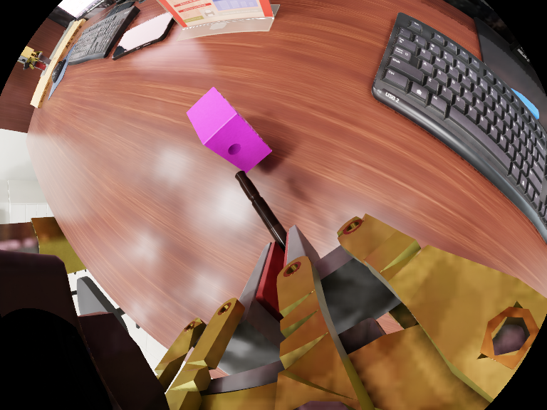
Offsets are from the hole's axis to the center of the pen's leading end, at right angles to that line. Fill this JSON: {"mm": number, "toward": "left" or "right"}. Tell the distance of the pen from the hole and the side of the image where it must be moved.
{"mm": 6.7, "toward": "right"}
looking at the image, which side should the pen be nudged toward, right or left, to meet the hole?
right
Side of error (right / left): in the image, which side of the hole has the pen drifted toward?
Left
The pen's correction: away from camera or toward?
Toward the camera.
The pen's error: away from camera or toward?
Away from the camera.
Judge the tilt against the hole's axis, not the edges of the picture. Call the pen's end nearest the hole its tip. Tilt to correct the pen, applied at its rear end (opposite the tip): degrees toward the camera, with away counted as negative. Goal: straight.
7°
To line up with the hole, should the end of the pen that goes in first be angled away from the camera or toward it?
away
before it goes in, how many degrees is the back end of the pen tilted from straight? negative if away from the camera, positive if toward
-7°
